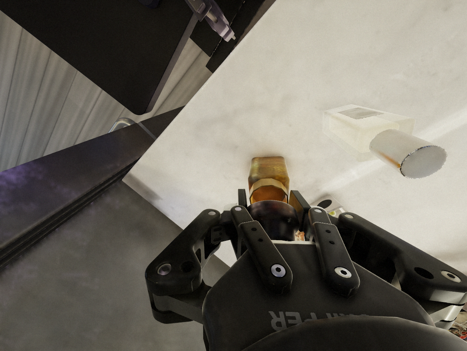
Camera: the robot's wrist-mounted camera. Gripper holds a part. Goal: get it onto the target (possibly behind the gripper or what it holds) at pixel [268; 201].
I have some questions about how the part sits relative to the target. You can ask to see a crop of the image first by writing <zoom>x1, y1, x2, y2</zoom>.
<zoom>210, 160, 320, 270</zoom>
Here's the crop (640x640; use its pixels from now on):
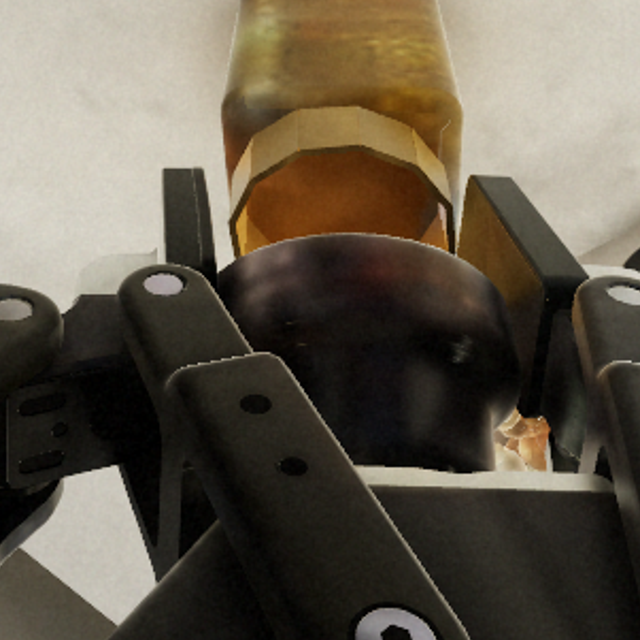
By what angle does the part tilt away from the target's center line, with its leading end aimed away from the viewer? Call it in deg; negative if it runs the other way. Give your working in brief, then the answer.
If it were straight, the part would be seen about 42° from end-on
It's seen about 57° from end-on
Its rear end leans 57 - 42 = 15° away from the viewer, so its leading end points toward the viewer
=> -15
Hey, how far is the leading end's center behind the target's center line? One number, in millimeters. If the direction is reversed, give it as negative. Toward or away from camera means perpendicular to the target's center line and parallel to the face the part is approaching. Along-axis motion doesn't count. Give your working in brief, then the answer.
Leading end at [345, 312], target at [341, 238]
Gap along the axis ≈ 22.0 mm
Pushed straight on, it lands at [340, 224]
Its miss has a component of 14.0 px toward the viewer
Scale that way ≈ 4.68 px/mm
Offset = 14.0 / 4.68 = 3.0 mm
=> -3.0
